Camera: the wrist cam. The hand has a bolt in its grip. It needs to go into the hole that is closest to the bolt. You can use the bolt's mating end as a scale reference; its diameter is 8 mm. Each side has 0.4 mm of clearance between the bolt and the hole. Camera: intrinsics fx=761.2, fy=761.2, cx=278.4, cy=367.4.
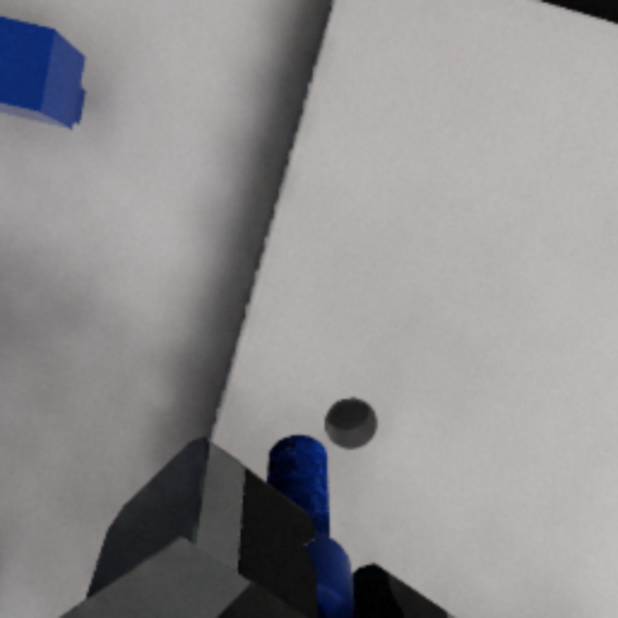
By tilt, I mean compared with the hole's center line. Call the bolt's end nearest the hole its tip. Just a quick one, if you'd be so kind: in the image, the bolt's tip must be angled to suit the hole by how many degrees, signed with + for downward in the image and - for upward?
+23°
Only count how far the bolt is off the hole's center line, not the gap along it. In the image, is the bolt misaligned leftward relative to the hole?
Yes
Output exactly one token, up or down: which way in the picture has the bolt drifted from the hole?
up
